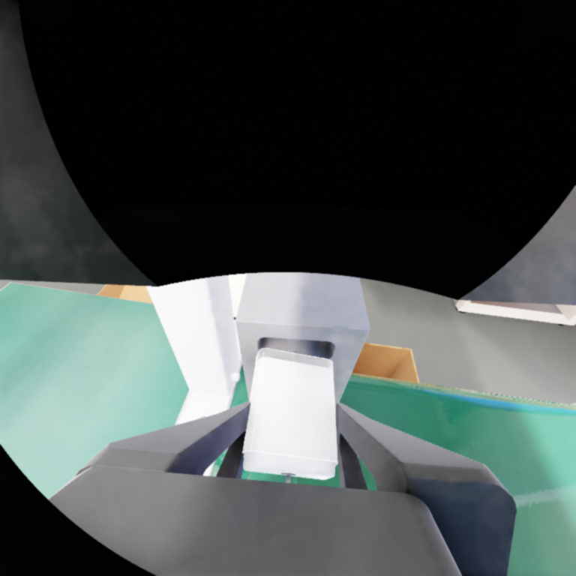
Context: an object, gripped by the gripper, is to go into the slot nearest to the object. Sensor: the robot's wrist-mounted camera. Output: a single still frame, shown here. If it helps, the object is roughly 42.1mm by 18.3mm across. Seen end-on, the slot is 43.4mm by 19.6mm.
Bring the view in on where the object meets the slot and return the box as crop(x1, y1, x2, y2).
crop(210, 290, 410, 490)
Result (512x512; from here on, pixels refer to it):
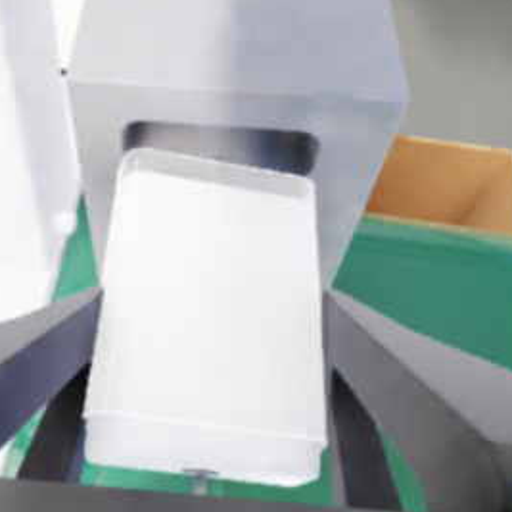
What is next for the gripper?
Tilt the object's tail end 3° toward the viewer, pivoting on its leading end. Twist it 12° anticlockwise, as seen from its tail end. Move the object 1.6 mm toward the viewer. Then slide it straight in.
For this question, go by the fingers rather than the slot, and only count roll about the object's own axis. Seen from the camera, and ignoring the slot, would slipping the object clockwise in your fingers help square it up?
No
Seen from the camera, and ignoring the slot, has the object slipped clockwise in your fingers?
Yes
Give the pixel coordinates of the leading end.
(216, 156)
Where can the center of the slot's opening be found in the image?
(219, 151)
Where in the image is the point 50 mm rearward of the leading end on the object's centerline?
(203, 416)
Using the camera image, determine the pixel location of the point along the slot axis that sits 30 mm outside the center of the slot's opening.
(214, 288)
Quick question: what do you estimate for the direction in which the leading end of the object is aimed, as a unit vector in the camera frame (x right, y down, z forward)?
[0.06, -0.74, 0.67]
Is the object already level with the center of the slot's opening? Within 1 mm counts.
Yes
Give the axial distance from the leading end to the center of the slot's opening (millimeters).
0.2 mm
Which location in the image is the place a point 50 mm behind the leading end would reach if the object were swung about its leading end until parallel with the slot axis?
(207, 412)
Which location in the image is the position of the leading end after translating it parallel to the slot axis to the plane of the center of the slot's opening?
(216, 155)
